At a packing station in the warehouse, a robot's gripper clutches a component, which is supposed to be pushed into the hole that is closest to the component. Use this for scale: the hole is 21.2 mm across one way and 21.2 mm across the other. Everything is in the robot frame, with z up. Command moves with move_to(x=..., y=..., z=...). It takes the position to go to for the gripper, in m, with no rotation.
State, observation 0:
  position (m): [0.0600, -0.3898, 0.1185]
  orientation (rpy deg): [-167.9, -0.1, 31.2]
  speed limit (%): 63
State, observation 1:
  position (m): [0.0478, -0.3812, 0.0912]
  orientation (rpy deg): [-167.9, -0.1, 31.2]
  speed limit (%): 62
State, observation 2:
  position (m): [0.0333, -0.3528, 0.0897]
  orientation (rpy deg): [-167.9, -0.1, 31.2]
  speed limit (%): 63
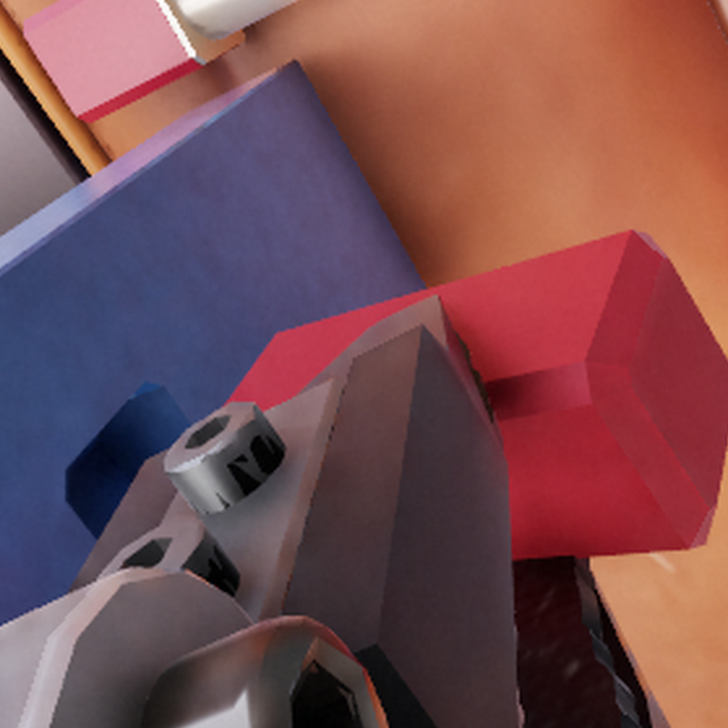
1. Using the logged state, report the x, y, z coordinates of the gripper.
[0.0333, -0.3528, 0.0897]
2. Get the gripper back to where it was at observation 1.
move_to(x=0.0478, y=-0.3812, z=0.0912)
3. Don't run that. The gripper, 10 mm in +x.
move_to(x=0.0433, y=-0.3528, z=0.0897)
